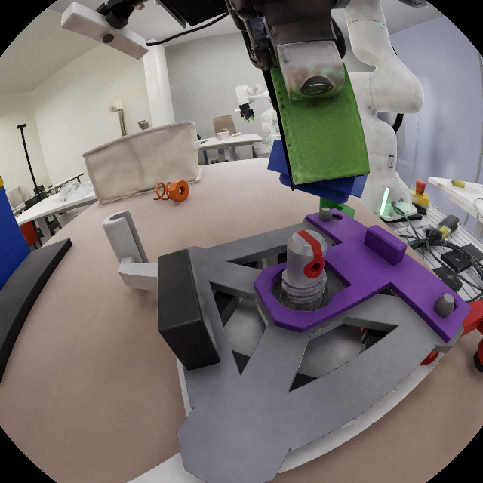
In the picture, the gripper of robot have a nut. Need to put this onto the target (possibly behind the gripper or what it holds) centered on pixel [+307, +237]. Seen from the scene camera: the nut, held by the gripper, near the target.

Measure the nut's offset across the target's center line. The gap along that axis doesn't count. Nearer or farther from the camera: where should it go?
nearer
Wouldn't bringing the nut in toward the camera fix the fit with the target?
Yes
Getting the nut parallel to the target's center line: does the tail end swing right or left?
left
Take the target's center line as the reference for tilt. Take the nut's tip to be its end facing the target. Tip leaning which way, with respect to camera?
Toward the camera.
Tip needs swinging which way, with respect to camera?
Away from the camera.
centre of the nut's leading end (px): [312, 192]
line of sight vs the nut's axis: 87°
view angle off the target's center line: 59°
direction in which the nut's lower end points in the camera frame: [-0.22, 0.91, 0.36]
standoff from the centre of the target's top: 15 mm
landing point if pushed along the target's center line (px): [311, 227]
